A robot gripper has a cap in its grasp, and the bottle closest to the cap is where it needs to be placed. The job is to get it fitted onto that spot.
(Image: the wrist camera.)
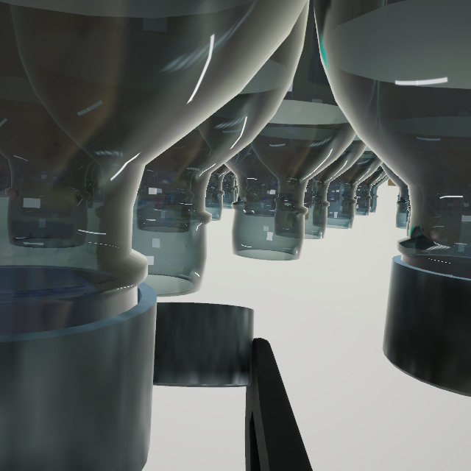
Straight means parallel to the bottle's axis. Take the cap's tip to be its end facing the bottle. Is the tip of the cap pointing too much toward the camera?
No
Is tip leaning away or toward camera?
away
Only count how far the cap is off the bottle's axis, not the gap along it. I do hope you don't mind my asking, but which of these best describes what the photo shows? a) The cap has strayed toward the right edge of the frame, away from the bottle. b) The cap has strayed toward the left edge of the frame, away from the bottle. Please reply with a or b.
a
